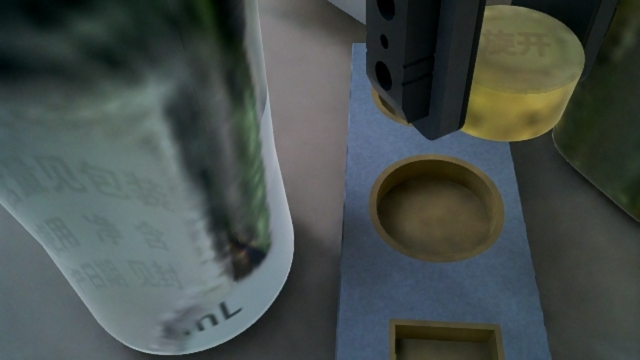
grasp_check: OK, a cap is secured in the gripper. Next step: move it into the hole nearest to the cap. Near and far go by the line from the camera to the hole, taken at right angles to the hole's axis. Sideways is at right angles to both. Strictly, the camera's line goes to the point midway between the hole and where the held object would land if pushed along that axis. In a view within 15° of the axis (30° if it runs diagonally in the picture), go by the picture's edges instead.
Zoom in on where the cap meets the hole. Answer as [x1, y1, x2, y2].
[310, 0, 640, 330]
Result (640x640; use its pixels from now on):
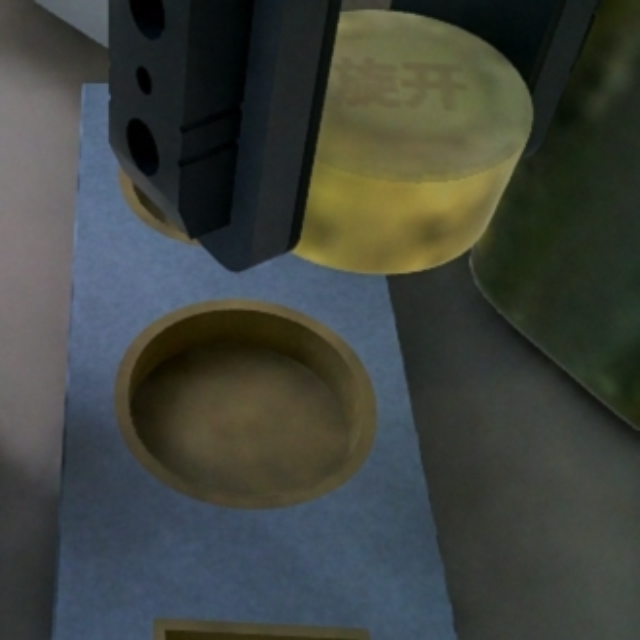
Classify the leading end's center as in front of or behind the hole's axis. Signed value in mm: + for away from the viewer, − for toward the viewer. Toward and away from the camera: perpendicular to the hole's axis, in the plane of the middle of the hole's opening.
9
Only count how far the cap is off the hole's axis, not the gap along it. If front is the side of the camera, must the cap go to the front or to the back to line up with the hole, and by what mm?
To the front, 9 mm.
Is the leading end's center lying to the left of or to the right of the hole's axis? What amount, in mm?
Right, 7 mm
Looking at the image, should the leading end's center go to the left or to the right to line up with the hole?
Left
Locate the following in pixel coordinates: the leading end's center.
(358, 185)
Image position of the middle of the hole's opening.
(243, 397)
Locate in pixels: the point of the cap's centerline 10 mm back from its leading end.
(381, 121)
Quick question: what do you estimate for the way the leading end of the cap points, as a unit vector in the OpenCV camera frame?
[0.01, 0.59, 0.81]
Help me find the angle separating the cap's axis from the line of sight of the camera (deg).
47 degrees
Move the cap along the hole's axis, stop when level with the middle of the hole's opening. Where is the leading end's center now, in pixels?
(305, 363)
